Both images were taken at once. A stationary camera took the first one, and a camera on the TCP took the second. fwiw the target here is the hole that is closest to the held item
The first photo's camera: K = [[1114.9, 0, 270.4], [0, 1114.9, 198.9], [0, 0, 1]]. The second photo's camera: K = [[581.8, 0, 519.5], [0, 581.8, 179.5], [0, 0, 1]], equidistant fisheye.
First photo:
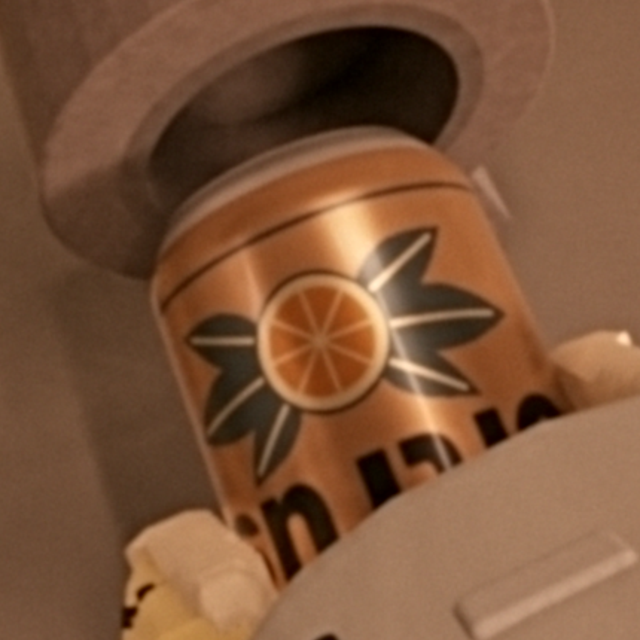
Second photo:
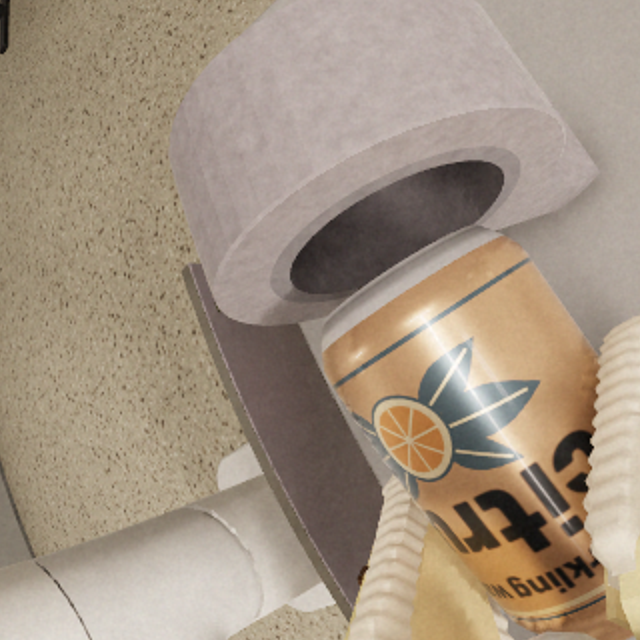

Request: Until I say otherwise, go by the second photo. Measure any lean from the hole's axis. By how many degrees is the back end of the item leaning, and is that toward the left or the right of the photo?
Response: 5°, toward the right.
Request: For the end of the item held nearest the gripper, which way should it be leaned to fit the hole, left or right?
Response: left
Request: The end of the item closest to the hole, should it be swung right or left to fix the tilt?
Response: It should be swung right.
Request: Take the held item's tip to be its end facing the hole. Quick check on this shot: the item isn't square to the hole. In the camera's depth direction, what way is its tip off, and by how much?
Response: Toward the camera, 9°
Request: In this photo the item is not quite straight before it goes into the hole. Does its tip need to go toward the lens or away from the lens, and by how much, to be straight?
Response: Away from the lens, 9°
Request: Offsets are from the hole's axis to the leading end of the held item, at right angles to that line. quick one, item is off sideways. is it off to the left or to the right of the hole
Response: to the left
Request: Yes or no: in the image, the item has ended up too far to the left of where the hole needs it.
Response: Yes
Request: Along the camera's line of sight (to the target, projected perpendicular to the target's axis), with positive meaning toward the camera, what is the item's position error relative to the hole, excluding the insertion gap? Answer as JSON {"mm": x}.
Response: {"mm": -4.7}
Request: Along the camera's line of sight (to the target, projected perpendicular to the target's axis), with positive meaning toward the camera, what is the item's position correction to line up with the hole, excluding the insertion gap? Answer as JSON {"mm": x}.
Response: {"mm": 4.7}
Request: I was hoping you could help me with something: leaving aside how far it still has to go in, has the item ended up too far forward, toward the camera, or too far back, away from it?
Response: back
